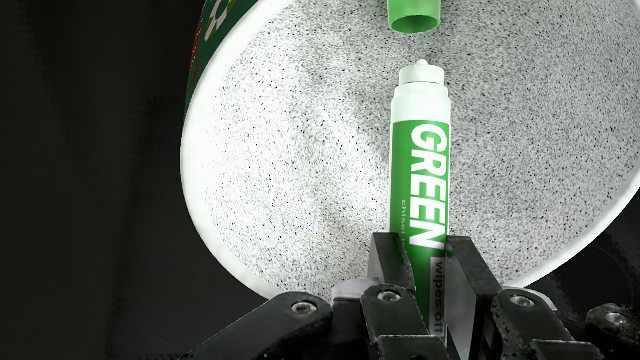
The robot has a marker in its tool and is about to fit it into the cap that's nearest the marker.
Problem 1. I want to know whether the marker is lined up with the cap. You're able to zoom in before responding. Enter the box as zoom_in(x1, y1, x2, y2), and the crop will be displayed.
zoom_in(270, 0, 550, 280)
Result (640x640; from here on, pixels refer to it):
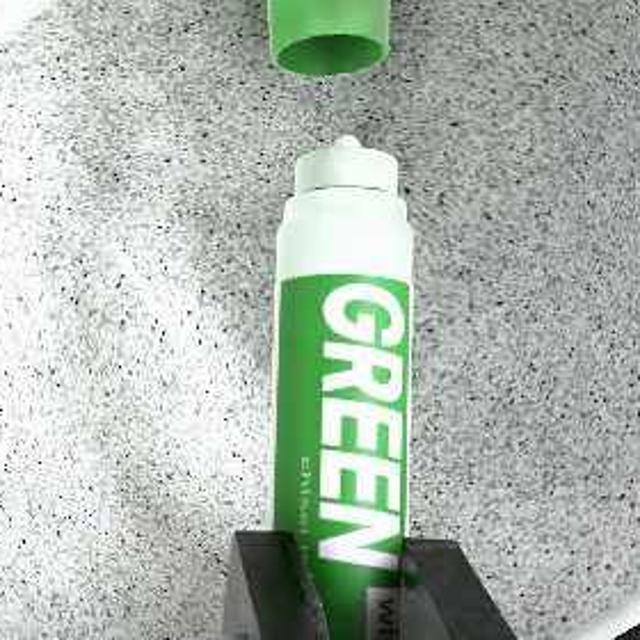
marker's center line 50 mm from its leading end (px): (337, 507)
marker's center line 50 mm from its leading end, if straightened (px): (358, 507)
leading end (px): (346, 136)
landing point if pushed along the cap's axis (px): (344, 54)
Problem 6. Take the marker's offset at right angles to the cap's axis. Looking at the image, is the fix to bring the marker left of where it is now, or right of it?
The fix is to bring it left.
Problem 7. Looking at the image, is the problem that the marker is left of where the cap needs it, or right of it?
It's right of it.
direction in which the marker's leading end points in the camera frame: [0.05, -0.99, 0.12]
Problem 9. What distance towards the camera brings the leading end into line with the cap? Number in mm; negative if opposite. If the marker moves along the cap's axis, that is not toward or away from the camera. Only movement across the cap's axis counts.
-0.2
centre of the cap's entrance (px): (329, 55)
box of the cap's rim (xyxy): [276, 34, 383, 75]
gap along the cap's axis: 11.6 mm
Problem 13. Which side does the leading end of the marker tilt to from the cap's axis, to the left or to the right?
right
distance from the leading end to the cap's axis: 1.9 mm
